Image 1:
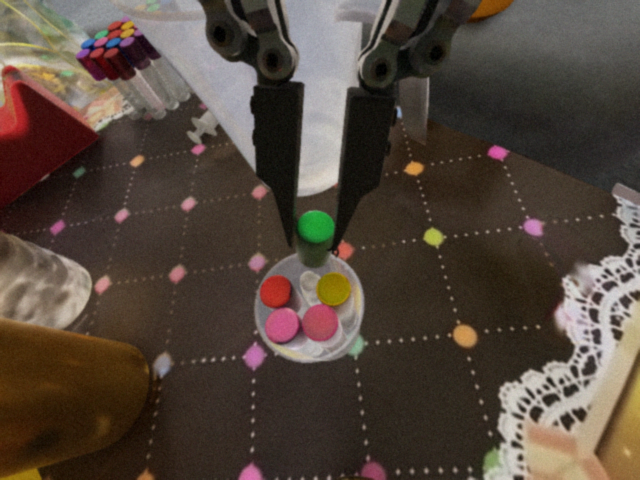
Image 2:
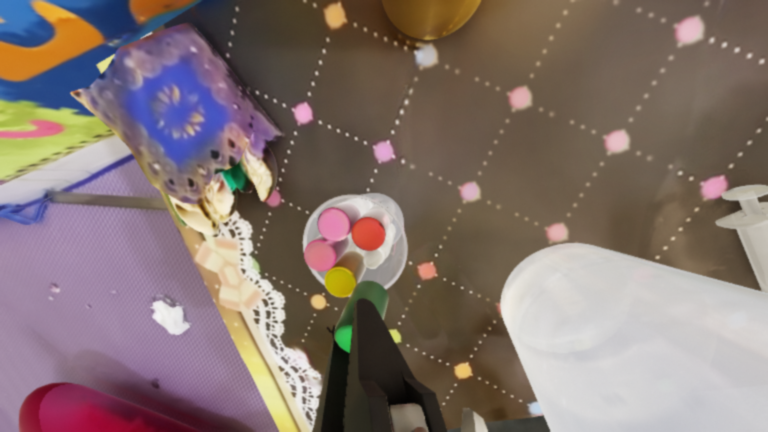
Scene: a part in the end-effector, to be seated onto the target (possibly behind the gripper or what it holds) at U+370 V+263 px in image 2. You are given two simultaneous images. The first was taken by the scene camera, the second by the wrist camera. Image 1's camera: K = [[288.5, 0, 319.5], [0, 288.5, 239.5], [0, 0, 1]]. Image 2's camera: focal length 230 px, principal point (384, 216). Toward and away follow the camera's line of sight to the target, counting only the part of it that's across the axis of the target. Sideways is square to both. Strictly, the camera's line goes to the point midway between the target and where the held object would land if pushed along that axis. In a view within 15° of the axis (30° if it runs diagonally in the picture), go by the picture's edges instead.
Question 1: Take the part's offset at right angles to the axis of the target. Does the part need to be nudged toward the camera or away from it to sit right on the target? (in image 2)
Toward it
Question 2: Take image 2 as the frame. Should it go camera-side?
Yes.
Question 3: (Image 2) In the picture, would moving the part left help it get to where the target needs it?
Yes
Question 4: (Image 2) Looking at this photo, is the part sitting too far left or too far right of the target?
It's sitting too far right.
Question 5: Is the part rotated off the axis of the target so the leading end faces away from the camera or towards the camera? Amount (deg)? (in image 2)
Towards, 12°
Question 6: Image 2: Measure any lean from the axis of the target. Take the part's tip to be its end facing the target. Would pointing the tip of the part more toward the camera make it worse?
Yes
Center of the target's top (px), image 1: (306, 276)
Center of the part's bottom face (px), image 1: (313, 252)
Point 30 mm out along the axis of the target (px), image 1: (292, 253)
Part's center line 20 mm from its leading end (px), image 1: (315, 230)
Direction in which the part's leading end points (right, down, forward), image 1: [-0.05, 0.47, 0.88]
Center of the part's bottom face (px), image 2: (370, 295)
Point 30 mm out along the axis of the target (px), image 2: (356, 294)
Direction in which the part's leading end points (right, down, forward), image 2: [0.19, -0.37, 0.91]
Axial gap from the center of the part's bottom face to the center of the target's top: 15 mm
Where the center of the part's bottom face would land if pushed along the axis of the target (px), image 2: (376, 280)
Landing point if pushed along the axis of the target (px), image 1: (319, 263)
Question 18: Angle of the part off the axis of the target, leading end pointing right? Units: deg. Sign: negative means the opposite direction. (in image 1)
-12
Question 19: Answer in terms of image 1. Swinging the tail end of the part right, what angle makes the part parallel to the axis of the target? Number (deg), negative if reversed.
-12
